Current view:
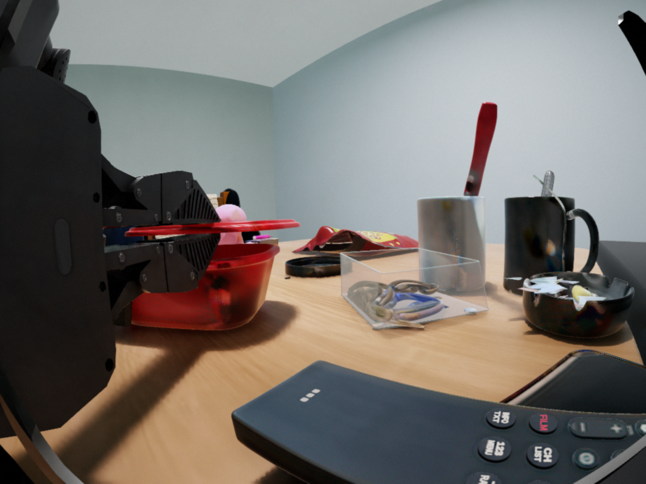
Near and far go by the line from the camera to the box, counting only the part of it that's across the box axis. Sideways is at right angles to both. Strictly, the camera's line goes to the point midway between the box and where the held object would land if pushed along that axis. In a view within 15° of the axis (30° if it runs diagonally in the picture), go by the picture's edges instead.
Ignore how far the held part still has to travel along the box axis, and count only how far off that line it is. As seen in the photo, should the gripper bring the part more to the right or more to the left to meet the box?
It should bring it more to the left.
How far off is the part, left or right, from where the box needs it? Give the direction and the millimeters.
23.1 mm right
